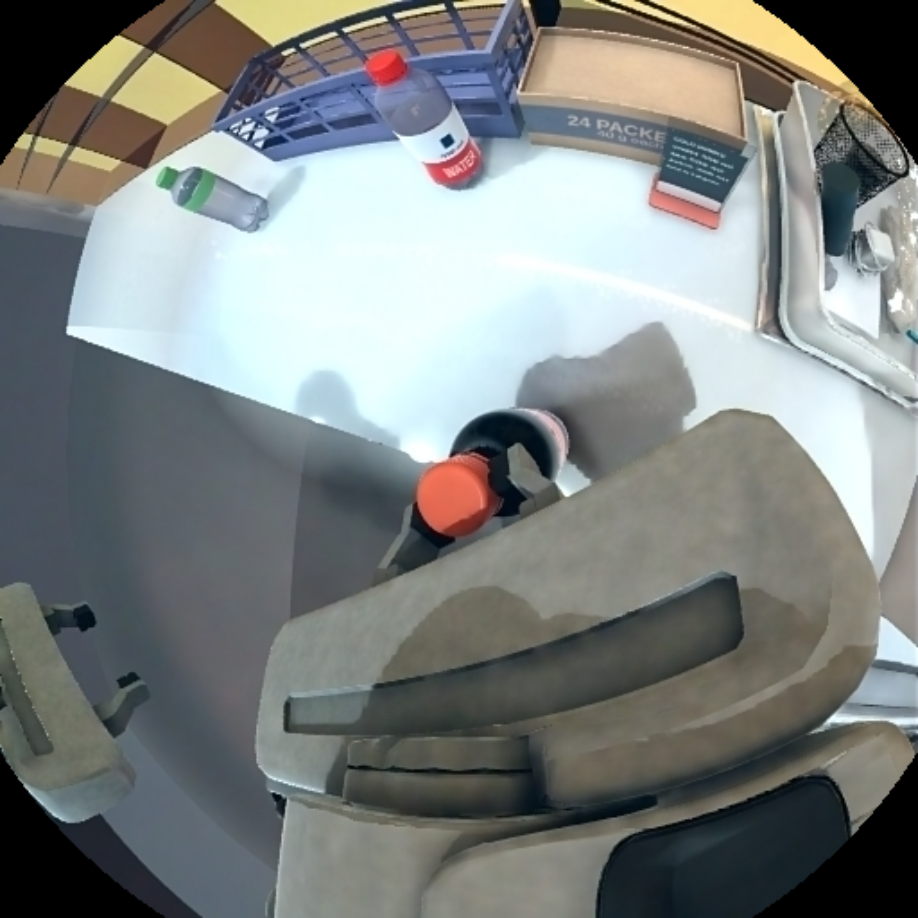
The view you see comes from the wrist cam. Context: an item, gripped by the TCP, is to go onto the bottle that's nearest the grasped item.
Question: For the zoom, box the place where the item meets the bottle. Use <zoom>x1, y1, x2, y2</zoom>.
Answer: <zoom>390, 380, 570, 560</zoom>
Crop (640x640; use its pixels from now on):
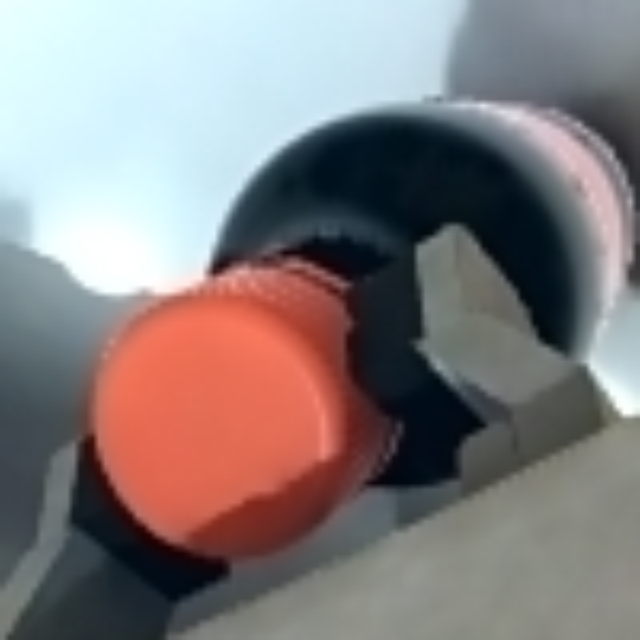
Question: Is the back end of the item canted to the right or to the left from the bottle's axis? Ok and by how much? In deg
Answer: left, 3°
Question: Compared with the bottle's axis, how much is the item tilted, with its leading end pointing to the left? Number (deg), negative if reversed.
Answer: -3
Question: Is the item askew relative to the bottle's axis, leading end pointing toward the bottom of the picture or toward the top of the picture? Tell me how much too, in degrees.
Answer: up, 1°
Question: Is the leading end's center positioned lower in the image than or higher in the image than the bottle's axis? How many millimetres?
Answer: lower, 3 mm
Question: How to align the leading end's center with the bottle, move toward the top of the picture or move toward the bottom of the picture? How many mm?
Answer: up, 3 mm
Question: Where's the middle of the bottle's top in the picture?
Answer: (296, 358)
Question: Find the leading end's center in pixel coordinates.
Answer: (282, 387)
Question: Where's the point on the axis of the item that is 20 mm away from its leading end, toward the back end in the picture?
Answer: (216, 428)
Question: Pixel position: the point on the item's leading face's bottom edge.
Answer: (282, 510)
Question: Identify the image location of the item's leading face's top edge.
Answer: (281, 258)
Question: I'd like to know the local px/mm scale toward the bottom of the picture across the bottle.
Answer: 8.3
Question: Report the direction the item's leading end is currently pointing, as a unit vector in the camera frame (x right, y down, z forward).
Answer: [0.37, -0.14, 0.92]
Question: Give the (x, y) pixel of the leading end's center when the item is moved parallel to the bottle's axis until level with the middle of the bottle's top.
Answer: (287, 383)
